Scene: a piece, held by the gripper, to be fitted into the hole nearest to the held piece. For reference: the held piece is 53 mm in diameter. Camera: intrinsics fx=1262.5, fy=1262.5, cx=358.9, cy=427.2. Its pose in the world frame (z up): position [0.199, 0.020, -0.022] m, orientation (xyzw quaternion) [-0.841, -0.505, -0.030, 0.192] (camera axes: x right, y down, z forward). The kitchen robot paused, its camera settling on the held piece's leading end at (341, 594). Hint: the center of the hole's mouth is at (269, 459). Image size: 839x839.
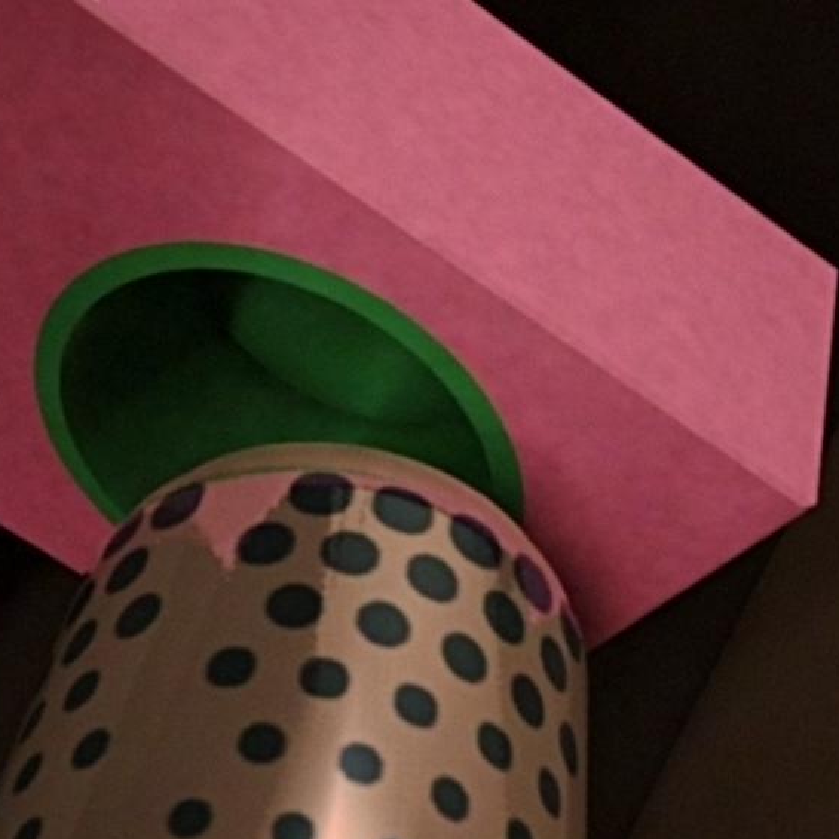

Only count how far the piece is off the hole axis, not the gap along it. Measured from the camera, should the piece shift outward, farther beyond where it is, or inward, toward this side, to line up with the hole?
Outward
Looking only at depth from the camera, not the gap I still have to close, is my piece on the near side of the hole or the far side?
It's on the near side.
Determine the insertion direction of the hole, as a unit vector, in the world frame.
[-0.51, 0.78, -0.36]
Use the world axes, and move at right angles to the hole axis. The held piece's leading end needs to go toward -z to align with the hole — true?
yes
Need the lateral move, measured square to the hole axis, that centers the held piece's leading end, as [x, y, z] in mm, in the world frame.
[-10.1, -9.5, -6.0]
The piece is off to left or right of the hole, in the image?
Right
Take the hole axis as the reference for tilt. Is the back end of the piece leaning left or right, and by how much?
Right, 9°
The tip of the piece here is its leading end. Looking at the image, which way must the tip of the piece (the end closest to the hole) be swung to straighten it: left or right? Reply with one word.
right
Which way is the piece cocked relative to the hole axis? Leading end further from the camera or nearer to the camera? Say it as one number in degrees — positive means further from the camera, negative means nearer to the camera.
+5
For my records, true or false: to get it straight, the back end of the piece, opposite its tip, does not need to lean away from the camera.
False
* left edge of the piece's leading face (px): (138, 524)
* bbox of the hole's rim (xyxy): [60, 268, 492, 612]
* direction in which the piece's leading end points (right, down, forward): [0.14, -0.66, 0.74]
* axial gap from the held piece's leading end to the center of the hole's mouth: 17 mm
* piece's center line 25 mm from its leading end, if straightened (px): (257, 790)
